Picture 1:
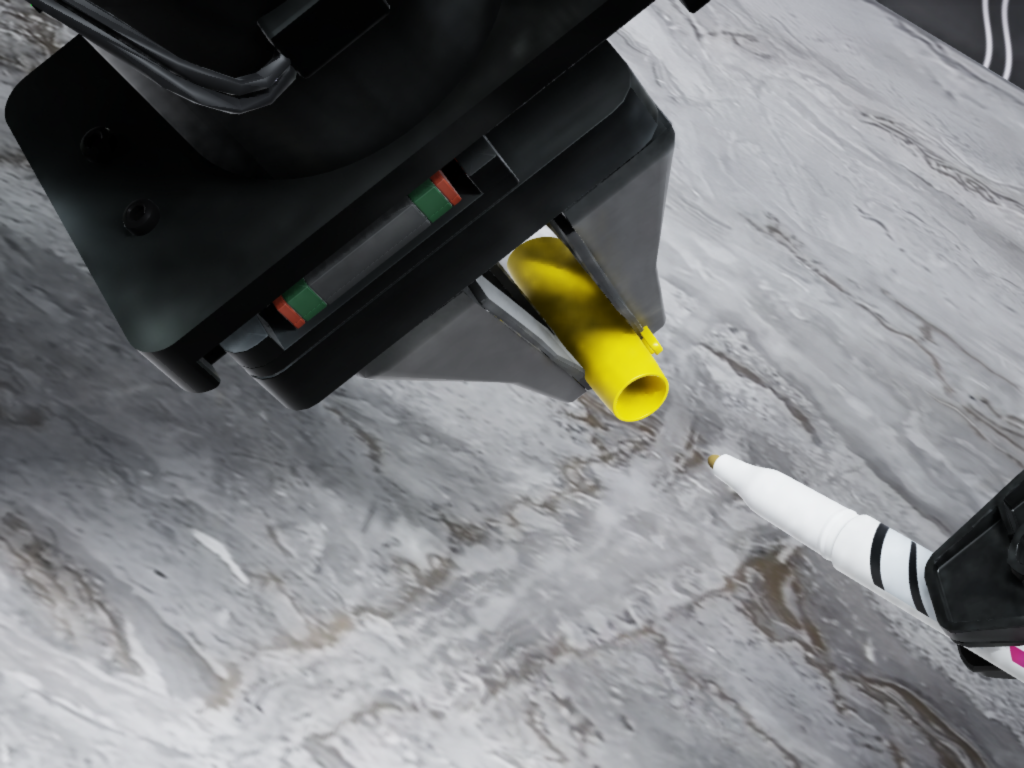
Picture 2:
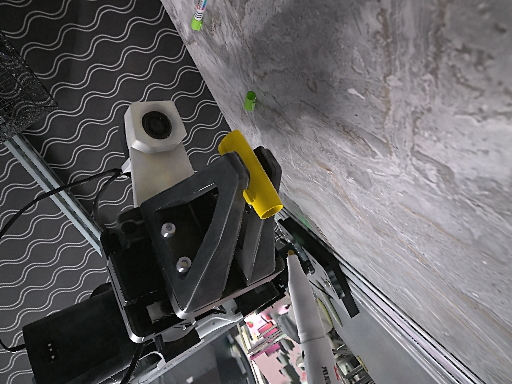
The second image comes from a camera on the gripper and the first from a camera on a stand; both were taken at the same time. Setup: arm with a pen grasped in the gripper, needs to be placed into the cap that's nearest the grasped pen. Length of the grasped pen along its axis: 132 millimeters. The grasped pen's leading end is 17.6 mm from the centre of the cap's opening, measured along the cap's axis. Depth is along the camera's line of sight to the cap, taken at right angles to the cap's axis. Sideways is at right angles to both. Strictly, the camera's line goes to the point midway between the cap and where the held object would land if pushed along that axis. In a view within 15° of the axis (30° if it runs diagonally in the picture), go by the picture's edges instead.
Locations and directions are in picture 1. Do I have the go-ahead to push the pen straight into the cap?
No. Swing the pen's back end 18 degrees left, pivoting on its leading end. Move the pen 3.2 mm left and 1.7 mm toward the camera. Then slide it straight in.
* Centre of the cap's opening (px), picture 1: (641,397)
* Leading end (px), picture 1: (709,457)
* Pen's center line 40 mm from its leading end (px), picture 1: (888,563)
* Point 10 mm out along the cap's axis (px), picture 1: (668,435)
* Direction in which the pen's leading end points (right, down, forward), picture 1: [-0.65, -0.40, 0.64]
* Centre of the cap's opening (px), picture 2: (272,211)
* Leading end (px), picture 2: (290,249)
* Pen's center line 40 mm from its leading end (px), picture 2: (320,366)
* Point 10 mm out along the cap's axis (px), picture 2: (284,232)
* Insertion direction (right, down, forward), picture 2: [-0.46, -0.82, 0.34]
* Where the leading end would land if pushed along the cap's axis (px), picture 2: (268,211)
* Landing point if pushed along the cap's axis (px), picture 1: (659,391)

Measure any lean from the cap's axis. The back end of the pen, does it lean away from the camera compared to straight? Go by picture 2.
No

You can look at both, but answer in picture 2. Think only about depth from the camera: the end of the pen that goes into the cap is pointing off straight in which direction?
Away from the camera

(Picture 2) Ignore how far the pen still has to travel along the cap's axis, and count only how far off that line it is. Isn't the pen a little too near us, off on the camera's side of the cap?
Yes
